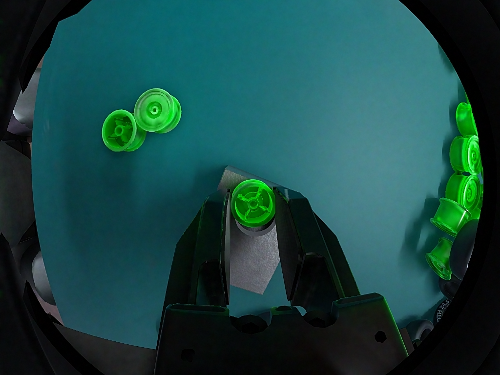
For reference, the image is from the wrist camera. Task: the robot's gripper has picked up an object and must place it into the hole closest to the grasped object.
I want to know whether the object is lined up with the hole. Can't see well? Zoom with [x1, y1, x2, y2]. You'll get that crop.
[180, 150, 300, 270]
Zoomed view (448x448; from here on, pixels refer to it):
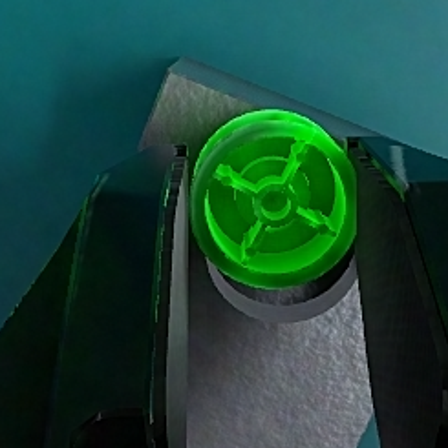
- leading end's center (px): (270, 186)
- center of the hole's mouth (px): (284, 249)
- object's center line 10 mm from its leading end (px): (274, 202)
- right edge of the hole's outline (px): (363, 248)
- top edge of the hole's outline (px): (285, 171)
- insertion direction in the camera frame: [-0.02, -0.15, 0.99]
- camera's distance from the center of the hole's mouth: 11.8 cm
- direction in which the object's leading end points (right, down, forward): [-0.04, -0.14, 0.99]
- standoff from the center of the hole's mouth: 0.003 m
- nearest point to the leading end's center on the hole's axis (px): (286, 256)
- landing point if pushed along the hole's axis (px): (269, 181)

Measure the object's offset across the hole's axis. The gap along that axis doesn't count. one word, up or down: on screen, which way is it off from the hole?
up

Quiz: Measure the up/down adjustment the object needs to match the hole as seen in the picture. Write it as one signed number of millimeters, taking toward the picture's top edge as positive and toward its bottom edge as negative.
-10 mm
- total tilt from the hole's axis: 1.7 degrees
